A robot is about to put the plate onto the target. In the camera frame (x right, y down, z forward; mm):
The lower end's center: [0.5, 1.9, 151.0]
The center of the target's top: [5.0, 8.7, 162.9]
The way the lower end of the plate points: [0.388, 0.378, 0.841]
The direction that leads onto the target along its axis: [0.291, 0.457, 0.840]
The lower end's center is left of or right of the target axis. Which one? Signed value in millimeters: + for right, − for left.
-0.2
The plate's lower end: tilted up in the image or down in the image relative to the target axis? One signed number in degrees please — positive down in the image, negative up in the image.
-4
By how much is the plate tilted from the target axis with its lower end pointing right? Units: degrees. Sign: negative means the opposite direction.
6
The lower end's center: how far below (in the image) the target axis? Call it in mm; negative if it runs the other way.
-0.3
